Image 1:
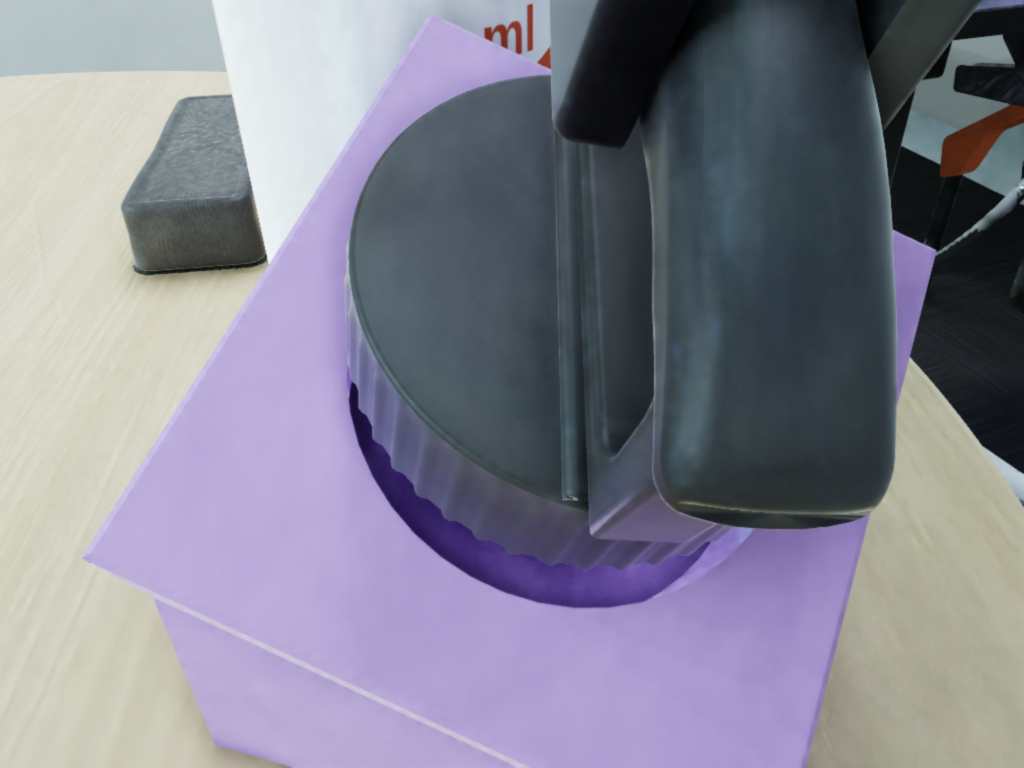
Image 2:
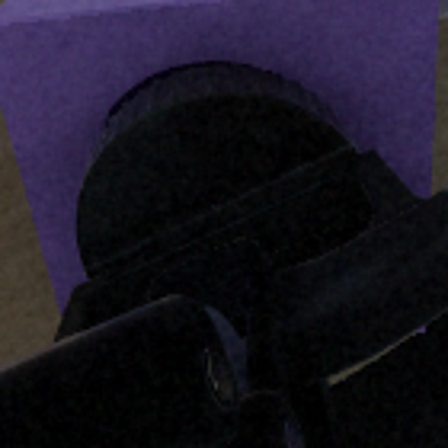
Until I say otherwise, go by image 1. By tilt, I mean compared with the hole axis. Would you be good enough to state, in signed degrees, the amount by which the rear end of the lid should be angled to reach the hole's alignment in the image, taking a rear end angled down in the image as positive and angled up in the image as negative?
+8°
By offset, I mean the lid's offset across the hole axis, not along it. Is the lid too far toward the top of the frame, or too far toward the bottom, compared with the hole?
Too far toward the top
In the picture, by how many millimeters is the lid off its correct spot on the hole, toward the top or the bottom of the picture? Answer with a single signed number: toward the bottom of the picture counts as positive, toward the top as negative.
-2.3 mm
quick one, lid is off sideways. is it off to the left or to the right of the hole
to the left
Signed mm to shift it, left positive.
-0.9 mm
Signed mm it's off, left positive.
0.9 mm
